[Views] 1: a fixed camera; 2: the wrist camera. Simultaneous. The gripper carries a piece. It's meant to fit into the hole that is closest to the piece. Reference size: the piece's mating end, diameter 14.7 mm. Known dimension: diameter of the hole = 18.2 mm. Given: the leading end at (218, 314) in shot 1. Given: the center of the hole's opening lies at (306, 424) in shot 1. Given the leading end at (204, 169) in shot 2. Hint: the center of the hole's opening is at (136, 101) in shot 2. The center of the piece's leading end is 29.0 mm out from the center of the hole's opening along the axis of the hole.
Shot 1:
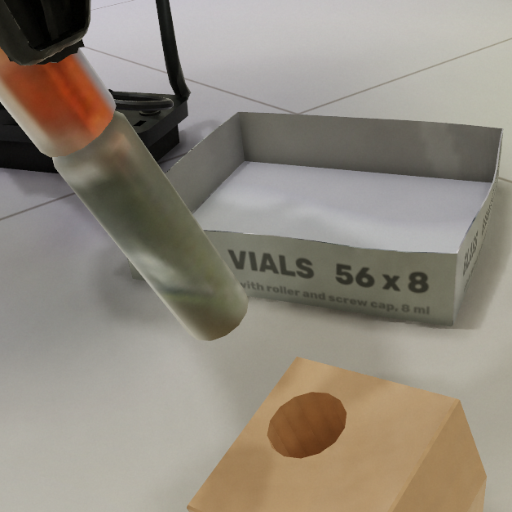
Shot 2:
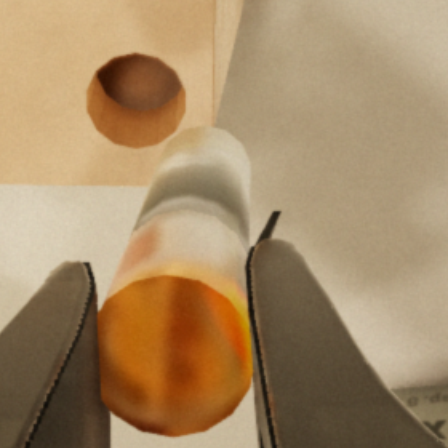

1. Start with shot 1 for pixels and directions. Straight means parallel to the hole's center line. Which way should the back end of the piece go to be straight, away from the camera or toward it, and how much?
Away from the camera, 7 degrees.
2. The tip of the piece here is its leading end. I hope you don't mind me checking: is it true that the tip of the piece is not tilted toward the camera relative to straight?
Yes
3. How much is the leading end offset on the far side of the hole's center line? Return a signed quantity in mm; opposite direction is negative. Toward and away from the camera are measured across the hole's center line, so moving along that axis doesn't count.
11.1
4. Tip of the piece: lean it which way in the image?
Left
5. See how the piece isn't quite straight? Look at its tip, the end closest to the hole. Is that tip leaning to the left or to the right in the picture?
Right
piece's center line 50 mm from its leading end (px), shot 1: (89, 141)
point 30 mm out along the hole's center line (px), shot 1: (256, 328)
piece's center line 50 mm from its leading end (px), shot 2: (187, 263)
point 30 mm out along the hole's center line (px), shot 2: (126, 159)
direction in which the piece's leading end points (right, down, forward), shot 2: [0.12, -0.17, 0.98]
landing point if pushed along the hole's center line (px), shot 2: (203, 112)
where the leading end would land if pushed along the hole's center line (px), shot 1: (268, 403)
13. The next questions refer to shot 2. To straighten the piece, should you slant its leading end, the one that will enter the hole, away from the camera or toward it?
toward
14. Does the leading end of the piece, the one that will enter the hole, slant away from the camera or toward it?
away
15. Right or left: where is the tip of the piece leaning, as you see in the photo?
right
